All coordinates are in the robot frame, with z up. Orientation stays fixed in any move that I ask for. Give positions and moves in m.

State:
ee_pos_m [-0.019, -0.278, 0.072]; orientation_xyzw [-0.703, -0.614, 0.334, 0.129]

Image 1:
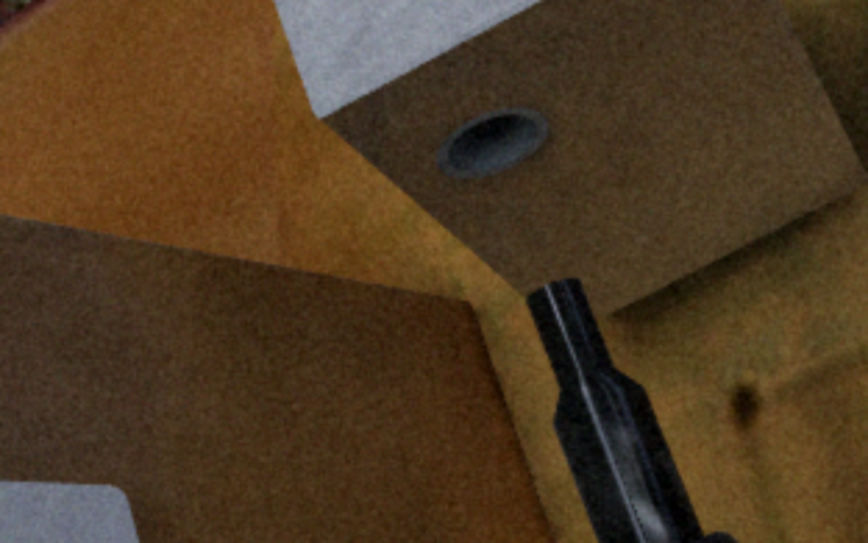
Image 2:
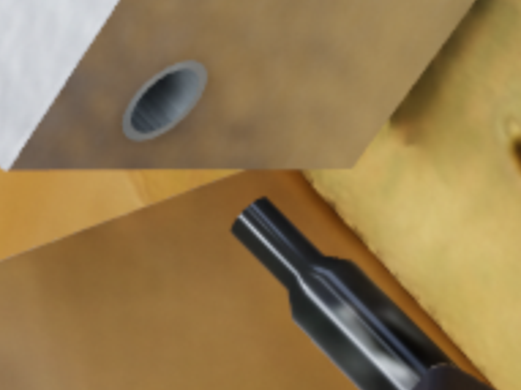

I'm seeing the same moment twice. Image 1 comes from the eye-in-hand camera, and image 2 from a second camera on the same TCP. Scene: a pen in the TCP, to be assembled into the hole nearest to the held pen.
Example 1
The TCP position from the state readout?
[-0.019, -0.278, 0.072]

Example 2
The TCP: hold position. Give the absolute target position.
[-0.019, -0.278, 0.072]
